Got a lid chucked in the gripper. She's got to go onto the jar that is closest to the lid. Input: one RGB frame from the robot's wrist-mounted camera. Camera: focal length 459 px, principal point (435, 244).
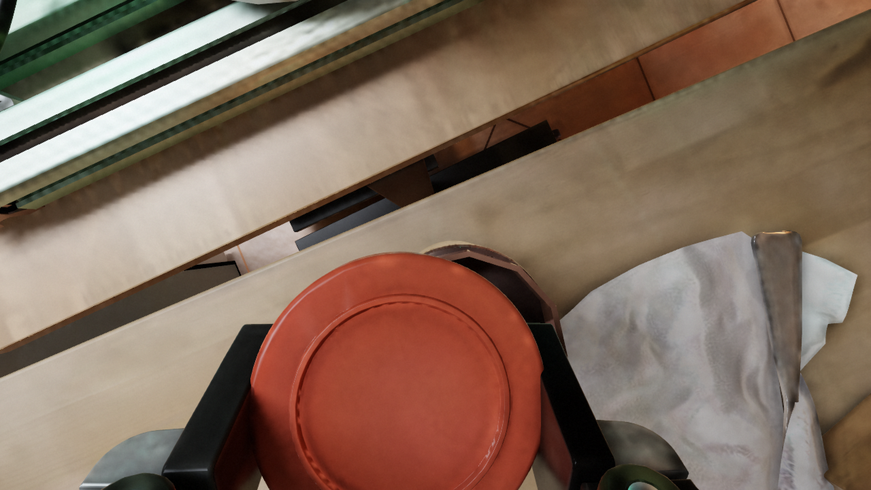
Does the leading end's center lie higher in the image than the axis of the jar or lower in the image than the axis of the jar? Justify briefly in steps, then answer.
Leading end at (398, 380), jar at (465, 352)
Gap along the axis ≈ 13.7 mm
Pushed straight on, it lands at (404, 363)
Its miss has a component of 11.4 px toward the bottom of the picture
Scale that way ≈ 4.0 px/mm
Offset = 11.4 / 4.0 = 2.8 mm
Final answer: Lower

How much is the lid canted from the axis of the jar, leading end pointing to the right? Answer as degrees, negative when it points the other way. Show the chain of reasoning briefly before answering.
Leading end at (398, 380)
10 mm back along its center line: (399, 393)
If it were straight, that would be at (393, 396)
The difference has a component of 6.1 px to the right
At about 5.04 px/mm, that's 6.1 / 5.04 = 1.2 mm
Its back end leans asin(1.2 / 10) = 7° that way, so its leading end points to the left
Final answer: -7

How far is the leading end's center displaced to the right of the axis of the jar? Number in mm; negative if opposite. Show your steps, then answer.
Leading end at (398, 380), jar at (465, 352)
Gap along the axis ≈ 13.7 mm
Pushed straight on, it lands at (404, 363)
Its miss has a component of 61.0 px to the left
Scale that way ≈ 4.02 px/mm
Offset = 61.0 / 4.02 = 15.2 mm
Final answer: -15.2

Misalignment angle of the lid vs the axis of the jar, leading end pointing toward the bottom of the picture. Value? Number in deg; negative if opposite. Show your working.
Leading end at (398, 380)
10 mm back along its center line: (399, 393)
If it were straight, that would be at (393, 396)
The difference has a component of 3.2 px toward the top of the picture
At about 5.02 px/mm, that's 3.2 / 5.02 = 0.6 mm
Its back end leans asin(0.6 / 10) = 3° that way, so its leading end points toward the bottom of the picture
Final answer: 3

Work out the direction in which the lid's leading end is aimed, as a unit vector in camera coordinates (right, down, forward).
[-0.09, 0.05, 0.99]

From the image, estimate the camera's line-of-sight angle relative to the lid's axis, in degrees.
14

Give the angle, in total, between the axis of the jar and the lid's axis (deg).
8
